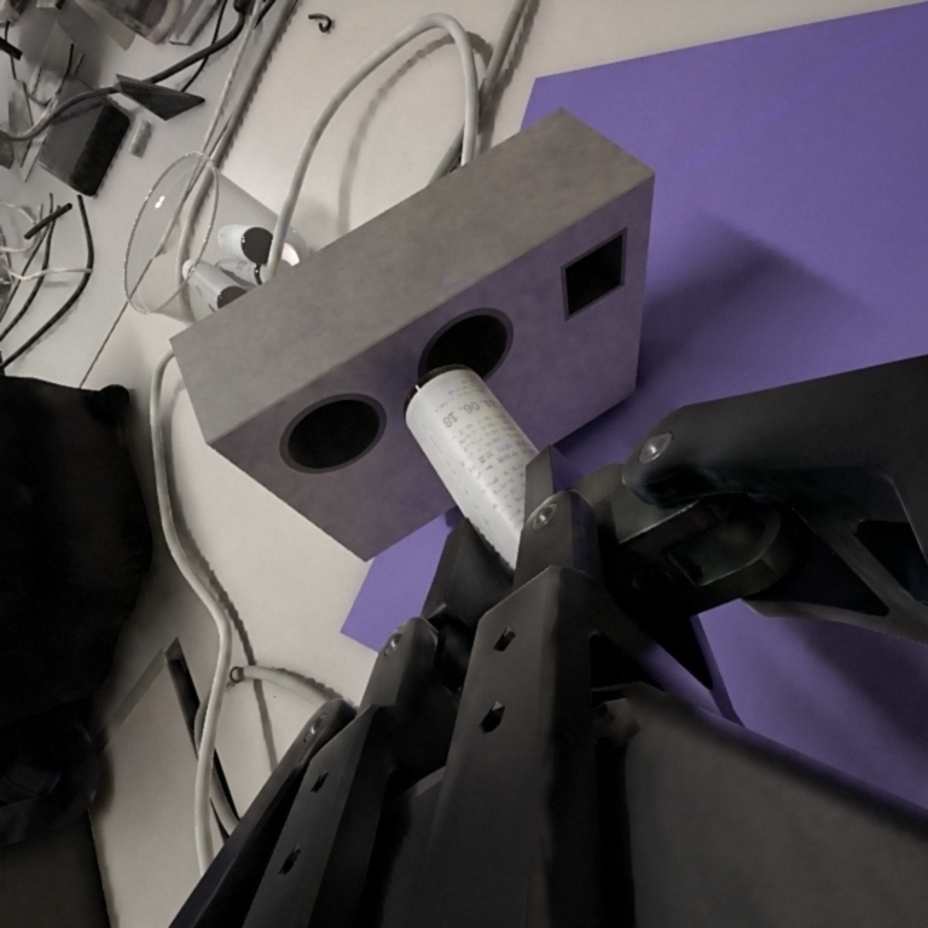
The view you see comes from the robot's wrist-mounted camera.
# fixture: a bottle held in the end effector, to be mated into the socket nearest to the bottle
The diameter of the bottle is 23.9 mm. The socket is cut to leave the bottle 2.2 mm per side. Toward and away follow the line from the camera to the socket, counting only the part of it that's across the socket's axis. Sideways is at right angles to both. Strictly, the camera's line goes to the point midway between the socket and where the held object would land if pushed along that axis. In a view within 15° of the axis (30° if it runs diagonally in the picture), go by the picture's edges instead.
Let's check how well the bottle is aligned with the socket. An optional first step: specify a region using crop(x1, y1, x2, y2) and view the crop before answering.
crop(280, 230, 600, 550)
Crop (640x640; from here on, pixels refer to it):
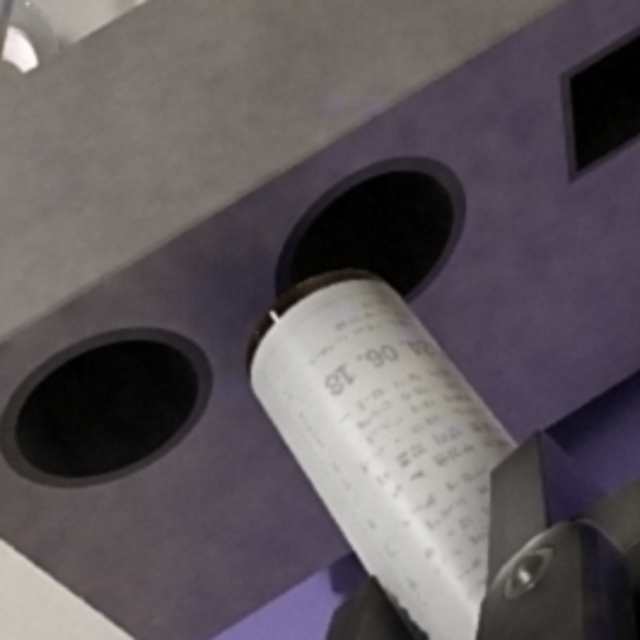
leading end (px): (317, 331)
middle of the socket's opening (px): (373, 250)
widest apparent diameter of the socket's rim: 189 px
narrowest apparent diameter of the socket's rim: 119 px
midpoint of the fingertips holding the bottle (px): (495, 574)
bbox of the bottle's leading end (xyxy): [241, 264, 389, 393]
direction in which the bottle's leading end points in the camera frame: [-0.48, -0.71, 0.51]
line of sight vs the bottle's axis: 51.8 degrees
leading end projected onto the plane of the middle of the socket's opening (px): (278, 276)

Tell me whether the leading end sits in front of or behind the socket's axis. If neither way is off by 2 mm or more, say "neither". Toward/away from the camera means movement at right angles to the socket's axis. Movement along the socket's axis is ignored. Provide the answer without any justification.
in front

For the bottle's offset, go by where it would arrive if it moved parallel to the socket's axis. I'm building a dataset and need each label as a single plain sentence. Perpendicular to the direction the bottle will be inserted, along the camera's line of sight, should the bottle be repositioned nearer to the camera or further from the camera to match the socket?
It should be repositioned further from the camera.

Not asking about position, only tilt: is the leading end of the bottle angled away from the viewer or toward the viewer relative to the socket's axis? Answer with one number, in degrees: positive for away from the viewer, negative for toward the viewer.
1.0
